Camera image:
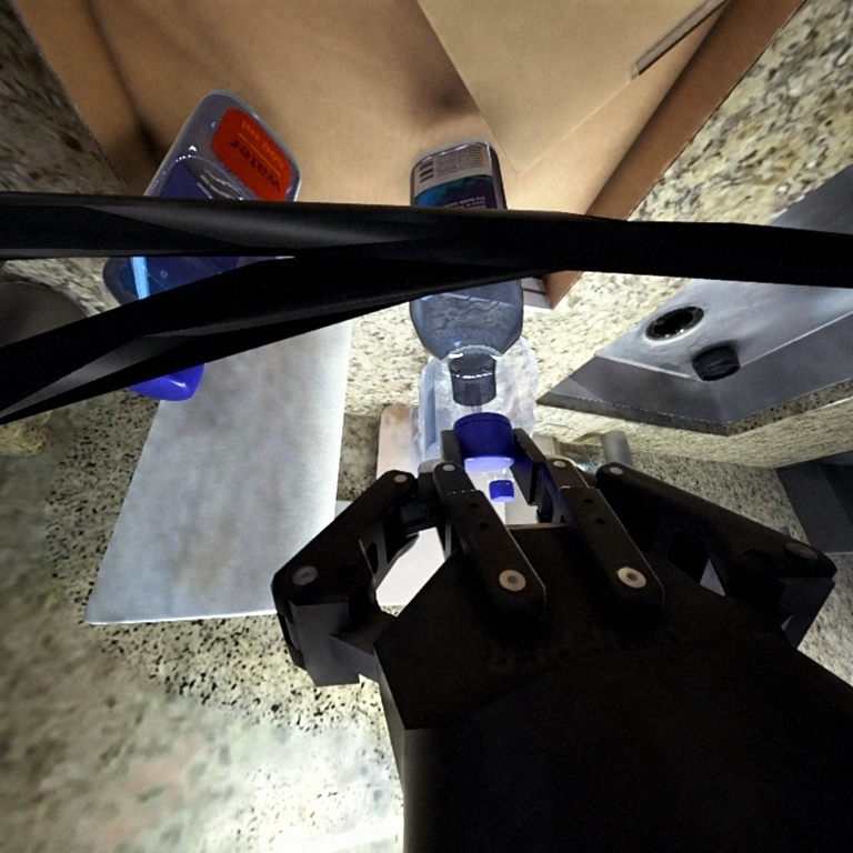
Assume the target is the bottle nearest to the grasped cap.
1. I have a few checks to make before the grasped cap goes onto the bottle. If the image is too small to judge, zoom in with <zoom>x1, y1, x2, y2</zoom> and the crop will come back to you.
<zoom>430, 360, 550, 480</zoom>
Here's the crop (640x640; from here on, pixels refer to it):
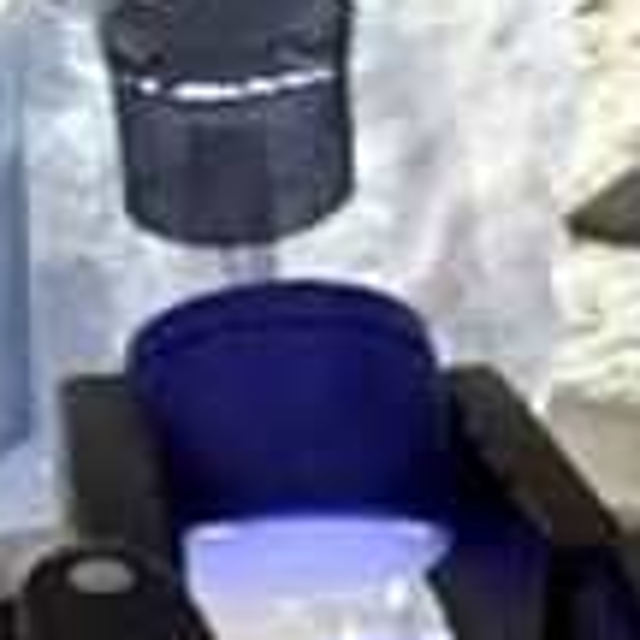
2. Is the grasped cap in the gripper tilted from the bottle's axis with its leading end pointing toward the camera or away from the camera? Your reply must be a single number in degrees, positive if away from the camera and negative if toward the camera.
-1
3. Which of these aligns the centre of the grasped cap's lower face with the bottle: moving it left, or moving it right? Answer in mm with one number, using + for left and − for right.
2
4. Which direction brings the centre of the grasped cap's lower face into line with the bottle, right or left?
left
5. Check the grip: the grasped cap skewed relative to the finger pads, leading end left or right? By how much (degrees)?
right, 1°
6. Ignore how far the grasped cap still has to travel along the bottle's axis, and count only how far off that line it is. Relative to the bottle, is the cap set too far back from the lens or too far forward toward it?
Too far back from the lens, 5 mm.
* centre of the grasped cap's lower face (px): (273, 342)
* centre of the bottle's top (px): (239, 194)
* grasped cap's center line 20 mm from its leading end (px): (292, 543)
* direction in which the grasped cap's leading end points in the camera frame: [-0.02, -0.92, 0.40]
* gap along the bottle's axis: 14 mm
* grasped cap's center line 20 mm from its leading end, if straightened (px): (292, 542)
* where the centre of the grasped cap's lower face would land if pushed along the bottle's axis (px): (261, 215)
